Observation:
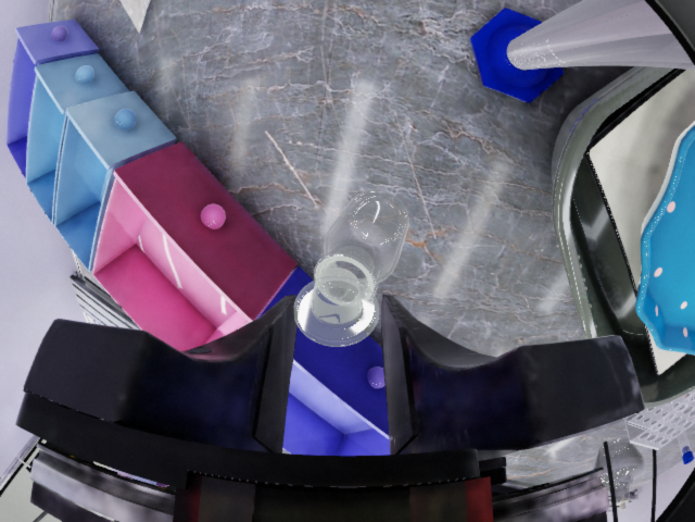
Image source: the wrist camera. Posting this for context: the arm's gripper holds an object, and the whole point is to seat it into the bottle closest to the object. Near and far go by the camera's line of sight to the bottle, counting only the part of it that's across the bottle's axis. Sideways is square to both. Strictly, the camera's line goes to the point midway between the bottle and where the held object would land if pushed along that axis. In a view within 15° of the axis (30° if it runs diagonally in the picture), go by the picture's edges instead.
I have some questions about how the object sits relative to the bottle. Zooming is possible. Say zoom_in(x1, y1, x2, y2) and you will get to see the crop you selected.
zoom_in(280, 240, 390, 350)
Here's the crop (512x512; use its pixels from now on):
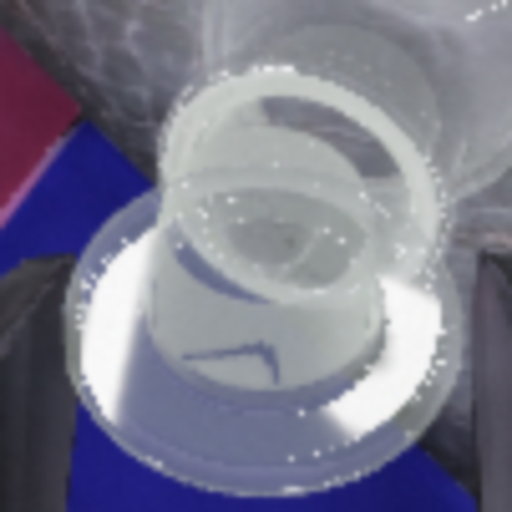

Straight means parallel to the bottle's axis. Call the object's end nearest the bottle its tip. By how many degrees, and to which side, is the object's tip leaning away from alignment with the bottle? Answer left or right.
14 degrees, left

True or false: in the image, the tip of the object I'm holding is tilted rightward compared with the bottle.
False

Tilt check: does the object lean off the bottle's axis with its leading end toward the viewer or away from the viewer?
Away

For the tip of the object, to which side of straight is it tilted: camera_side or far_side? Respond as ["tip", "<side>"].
["tip", "far_side"]

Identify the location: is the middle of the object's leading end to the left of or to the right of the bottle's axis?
Left

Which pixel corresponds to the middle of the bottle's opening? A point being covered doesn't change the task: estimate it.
[299, 196]

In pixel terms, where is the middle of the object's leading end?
[266, 218]

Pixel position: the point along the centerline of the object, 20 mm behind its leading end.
[263, 329]

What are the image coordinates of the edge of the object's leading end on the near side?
[306, 132]

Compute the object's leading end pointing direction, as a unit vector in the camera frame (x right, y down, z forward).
[-0.01, -0.46, 0.89]

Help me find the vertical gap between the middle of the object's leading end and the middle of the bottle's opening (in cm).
0.56 cm

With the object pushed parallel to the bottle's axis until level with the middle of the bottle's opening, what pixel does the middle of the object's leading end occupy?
[282, 188]

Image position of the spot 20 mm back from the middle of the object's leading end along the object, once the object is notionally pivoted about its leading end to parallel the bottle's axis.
[201, 337]

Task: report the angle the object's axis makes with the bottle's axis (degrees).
18 degrees

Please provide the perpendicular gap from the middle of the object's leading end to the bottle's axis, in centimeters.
0.20 cm
